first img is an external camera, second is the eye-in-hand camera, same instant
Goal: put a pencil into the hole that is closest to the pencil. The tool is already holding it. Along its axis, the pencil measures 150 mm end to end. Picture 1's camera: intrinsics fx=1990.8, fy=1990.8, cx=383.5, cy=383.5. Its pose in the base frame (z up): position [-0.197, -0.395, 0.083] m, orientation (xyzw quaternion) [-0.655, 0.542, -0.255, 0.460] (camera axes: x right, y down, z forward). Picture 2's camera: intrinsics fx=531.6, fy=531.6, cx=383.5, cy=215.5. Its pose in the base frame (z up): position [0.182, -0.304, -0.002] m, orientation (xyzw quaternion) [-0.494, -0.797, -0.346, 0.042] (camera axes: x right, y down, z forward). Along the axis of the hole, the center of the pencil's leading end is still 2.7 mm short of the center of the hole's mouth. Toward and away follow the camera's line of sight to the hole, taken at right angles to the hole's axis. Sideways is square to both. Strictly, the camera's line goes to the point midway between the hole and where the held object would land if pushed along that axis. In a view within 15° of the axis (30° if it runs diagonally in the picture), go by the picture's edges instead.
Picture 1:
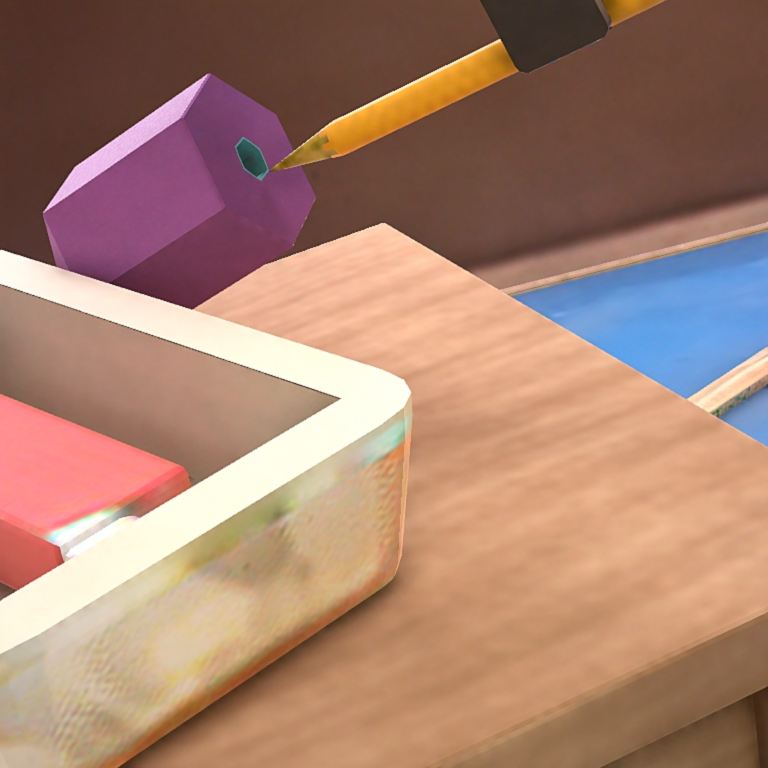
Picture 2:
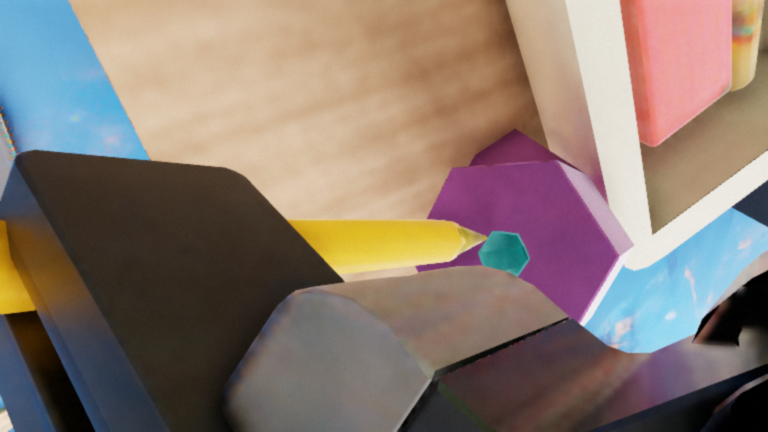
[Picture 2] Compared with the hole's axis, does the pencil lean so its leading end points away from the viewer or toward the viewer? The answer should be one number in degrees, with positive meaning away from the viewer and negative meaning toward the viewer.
-8
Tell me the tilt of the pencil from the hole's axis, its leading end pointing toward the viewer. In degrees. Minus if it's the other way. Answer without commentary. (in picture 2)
8
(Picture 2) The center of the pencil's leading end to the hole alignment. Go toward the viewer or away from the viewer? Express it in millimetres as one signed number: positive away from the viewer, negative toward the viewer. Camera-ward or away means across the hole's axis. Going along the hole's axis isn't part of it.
-2
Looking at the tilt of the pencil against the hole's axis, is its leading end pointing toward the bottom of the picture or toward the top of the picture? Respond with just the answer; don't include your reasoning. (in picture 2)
Down
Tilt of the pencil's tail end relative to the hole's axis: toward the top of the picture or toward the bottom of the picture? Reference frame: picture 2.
Up
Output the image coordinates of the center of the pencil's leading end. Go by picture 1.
(270, 171)
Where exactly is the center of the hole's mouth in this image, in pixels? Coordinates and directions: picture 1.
(251, 158)
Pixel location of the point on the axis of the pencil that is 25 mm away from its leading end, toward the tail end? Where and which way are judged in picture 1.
(360, 127)
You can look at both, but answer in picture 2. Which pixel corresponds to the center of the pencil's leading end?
(486, 237)
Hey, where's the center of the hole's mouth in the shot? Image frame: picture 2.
(503, 255)
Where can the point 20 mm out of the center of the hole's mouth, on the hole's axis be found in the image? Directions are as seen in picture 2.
(472, 262)
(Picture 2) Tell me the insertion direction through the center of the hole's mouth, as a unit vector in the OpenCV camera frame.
[0.48, 0.00, 0.88]
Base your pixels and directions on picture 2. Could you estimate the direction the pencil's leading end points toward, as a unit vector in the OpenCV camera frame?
[0.60, 0.01, 0.80]
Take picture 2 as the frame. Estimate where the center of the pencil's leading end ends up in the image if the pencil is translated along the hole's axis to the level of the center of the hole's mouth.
(490, 237)
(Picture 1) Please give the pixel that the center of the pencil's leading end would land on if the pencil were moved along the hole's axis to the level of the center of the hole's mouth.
(261, 176)
